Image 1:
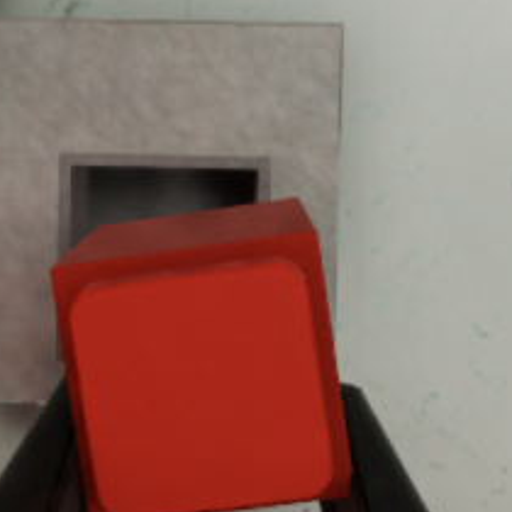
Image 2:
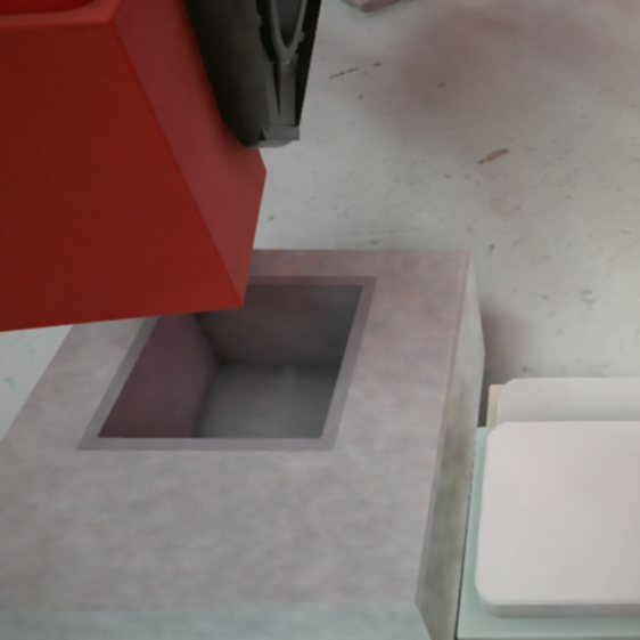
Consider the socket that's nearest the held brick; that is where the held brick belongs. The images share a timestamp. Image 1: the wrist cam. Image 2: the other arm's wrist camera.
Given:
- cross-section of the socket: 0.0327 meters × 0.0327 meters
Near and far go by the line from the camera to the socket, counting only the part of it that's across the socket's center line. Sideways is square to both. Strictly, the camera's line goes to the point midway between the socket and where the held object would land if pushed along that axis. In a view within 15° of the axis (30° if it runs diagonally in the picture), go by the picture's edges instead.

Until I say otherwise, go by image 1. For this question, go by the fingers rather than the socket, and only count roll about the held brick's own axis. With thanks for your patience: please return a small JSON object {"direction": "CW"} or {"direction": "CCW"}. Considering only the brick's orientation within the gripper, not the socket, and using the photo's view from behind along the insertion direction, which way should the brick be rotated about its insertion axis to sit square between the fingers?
{"direction": "CW"}
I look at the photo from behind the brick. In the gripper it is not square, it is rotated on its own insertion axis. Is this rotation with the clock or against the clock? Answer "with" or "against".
against
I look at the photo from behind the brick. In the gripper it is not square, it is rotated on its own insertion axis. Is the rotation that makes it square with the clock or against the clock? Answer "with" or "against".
with
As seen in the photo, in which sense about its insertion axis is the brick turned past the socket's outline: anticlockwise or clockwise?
anticlockwise
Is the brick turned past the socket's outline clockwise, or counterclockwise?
counterclockwise
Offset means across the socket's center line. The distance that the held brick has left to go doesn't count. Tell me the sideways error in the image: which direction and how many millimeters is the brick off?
Right, 9.2 mm
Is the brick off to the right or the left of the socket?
It's off to the right.
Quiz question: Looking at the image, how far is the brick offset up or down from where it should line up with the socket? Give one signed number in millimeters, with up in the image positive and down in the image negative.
-4.8 mm
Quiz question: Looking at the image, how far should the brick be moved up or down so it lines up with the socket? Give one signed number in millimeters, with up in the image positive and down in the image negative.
+4.8 mm
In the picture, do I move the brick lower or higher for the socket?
Move it higher in the picture.
